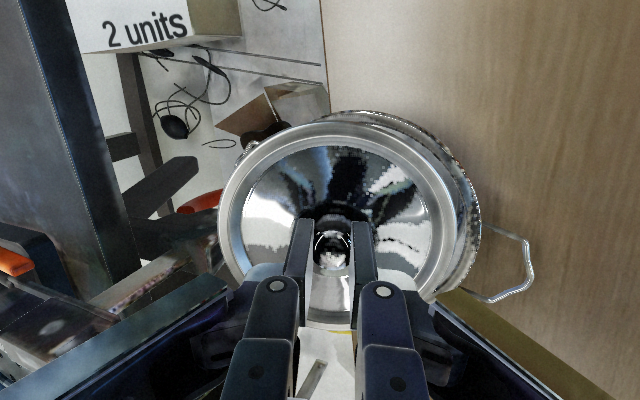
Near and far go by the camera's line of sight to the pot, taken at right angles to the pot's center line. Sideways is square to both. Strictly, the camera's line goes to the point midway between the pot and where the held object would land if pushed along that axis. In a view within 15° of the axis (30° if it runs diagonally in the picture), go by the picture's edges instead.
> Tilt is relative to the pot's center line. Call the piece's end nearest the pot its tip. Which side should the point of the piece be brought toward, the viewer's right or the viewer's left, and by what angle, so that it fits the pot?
The viewer's right, 16°
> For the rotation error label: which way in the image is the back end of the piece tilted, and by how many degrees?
Right, 16°
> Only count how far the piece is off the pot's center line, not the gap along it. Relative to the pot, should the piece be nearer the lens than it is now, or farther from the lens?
Nearer
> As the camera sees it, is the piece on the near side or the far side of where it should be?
the far side
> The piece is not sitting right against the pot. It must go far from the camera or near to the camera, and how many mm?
Near to the camera, by 3.8 mm.
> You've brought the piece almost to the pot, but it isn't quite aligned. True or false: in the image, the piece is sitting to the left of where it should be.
True
